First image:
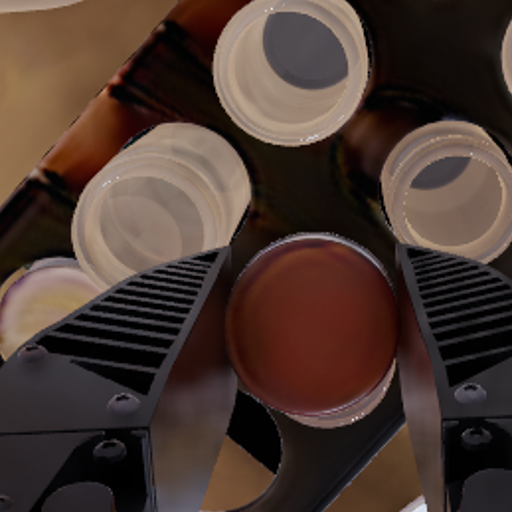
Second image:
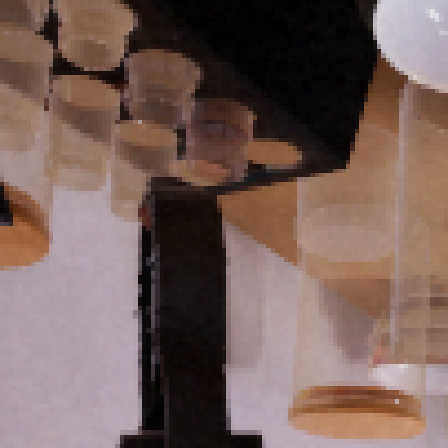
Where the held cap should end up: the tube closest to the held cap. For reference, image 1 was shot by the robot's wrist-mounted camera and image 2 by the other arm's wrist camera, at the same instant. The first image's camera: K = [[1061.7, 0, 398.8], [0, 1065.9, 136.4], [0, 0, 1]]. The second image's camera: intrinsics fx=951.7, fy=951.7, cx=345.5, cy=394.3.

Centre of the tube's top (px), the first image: (326, 366)
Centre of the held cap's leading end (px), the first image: (314, 318)
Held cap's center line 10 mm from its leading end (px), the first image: (312, 324)
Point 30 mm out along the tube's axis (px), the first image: (322, 430)
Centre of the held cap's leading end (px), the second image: (179, 195)
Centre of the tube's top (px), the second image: (215, 172)
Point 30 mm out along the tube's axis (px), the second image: (209, 235)
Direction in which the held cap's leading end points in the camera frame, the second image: [0.24, -0.92, 0.30]
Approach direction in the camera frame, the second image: [0.05, -0.97, 0.23]
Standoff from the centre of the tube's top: 13.6 mm
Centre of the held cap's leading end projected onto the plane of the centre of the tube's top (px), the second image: (182, 167)
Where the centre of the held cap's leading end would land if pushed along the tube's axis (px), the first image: (316, 296)
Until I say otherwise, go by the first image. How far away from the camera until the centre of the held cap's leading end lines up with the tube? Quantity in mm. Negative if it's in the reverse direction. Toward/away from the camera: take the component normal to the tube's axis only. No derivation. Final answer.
13.9
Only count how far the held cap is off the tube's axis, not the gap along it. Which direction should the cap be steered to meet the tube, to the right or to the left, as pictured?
It should be steered to the right.
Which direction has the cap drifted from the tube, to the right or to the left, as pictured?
It has drifted to the left.
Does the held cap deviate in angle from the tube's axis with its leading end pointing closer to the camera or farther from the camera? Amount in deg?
11° farther
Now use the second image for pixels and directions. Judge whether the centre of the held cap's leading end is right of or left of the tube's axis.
Left
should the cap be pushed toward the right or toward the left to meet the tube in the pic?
toward the right
